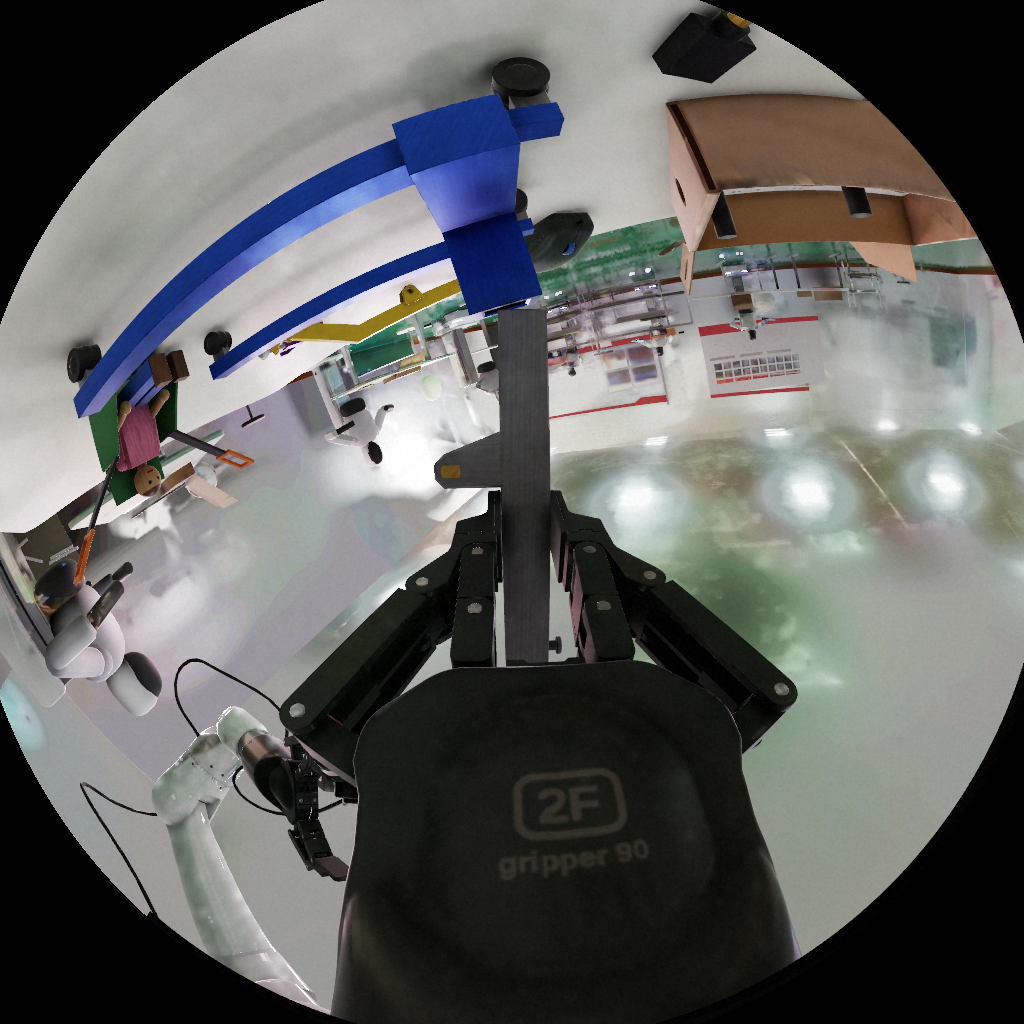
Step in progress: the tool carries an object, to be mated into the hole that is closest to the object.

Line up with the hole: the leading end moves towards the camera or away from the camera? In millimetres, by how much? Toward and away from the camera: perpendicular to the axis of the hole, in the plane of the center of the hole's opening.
Can't tell exactly from this view: somewhere between 7.0 mm away and 25.0 mm away. I'd look again from closer, or from another side.
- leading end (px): (521, 316)

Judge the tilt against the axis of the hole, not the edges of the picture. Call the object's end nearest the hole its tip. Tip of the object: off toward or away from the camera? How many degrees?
Away, 15°

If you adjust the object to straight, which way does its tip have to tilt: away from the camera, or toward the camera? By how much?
Toward the camera, 15 degrees
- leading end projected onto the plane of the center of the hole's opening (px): (516, 302)
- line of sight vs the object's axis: 70 degrees
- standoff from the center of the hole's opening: 6.4 mm
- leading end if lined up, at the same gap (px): (509, 321)

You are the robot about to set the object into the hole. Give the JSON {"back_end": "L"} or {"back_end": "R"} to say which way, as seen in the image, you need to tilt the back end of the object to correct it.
{"back_end": "R"}
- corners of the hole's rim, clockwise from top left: (482, 312), (529, 299), (526, 304), (484, 317)
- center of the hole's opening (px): (505, 308)

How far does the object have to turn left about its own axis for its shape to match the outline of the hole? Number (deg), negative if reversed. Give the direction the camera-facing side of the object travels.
2

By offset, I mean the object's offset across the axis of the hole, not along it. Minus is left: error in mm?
5.4 mm

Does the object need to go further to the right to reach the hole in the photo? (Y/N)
N
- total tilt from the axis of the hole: 21 degrees
